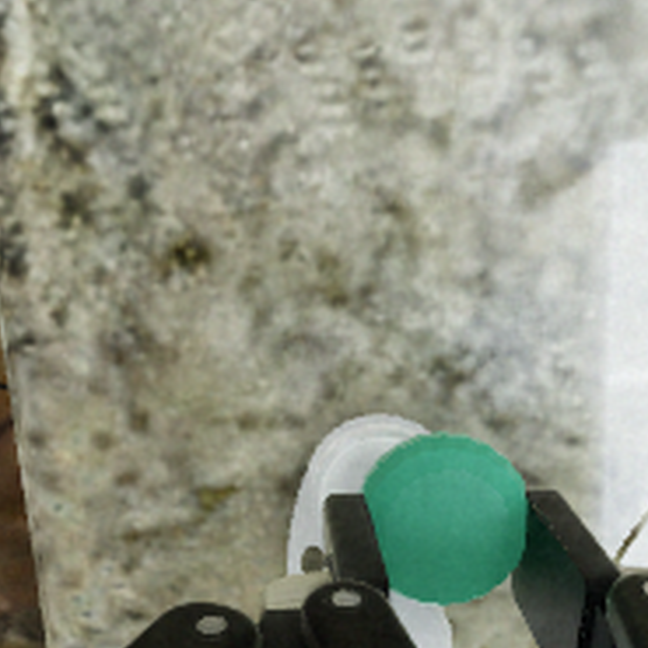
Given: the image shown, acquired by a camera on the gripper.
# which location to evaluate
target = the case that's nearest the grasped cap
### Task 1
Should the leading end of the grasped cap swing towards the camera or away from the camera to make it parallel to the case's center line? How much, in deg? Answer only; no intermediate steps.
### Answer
towards, 1°

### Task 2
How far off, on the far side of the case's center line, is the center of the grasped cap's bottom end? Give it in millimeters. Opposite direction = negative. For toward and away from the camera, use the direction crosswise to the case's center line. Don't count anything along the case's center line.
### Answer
4.5

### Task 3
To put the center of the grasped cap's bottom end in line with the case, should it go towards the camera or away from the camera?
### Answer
towards

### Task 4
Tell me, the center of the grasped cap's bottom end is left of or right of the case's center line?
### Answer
right

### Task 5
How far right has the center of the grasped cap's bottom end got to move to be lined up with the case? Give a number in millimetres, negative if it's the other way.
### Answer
-9.4

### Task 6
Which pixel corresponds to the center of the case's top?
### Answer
(381, 498)

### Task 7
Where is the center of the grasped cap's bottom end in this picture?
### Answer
(439, 515)

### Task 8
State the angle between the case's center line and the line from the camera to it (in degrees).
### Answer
15°

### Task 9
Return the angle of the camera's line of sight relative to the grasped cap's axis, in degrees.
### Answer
17°

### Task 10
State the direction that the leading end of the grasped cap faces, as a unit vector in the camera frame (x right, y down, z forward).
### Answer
[0.05, -0.27, 0.96]

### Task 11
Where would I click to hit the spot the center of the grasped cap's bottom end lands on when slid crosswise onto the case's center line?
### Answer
(383, 509)

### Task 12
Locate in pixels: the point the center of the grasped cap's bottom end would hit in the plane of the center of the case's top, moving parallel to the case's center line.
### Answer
(434, 503)

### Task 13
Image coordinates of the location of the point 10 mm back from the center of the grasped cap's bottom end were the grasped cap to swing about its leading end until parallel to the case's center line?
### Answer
(446, 531)

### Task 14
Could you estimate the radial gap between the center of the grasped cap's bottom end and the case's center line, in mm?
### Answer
10.4 mm
